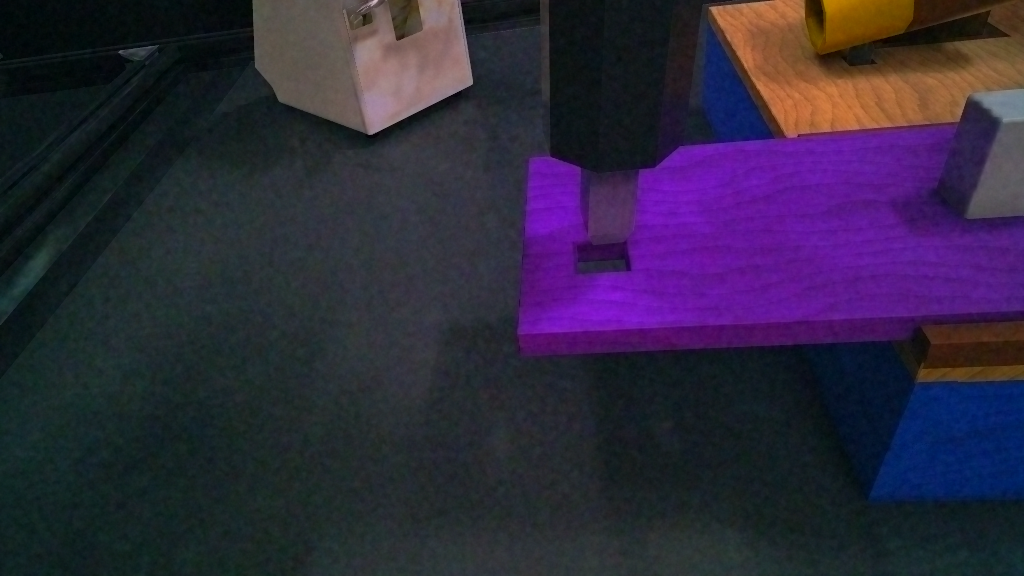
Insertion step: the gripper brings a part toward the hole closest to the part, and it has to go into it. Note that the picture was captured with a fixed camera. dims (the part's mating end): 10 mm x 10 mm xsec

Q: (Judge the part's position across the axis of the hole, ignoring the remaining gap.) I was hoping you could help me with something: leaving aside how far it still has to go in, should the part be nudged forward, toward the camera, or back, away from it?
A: forward
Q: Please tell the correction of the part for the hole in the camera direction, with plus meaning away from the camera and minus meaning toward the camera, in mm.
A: -2.8 mm
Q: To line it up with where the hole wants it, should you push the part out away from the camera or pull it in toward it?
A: Pull in
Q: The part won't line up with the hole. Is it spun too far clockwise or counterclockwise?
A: It's spun 9.2° too far counterclockwise.
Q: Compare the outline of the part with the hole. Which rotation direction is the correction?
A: Clockwise
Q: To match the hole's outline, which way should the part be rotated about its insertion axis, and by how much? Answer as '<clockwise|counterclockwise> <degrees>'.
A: clockwise 9.2
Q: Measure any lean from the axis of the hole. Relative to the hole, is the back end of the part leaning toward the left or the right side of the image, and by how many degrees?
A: Toward the right side, 3.9 degrees
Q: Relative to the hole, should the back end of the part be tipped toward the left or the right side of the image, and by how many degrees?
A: Toward the left side, 3.9 degrees
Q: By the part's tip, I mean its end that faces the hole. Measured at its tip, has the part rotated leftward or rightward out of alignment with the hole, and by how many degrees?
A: Leftward, 3.9°
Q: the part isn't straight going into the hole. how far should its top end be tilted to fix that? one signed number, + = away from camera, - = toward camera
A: +1.9°
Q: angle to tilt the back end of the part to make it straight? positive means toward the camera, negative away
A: -1.9°
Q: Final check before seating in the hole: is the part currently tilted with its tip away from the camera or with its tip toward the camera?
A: It is tilted with its tip 1.9° away from the camera.
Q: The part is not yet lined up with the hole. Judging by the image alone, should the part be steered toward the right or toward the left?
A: Toward the left
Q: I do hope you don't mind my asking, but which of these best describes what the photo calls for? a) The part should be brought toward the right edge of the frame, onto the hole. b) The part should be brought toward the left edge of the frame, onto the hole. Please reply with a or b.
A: b
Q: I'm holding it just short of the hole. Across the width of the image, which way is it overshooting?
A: To the right.
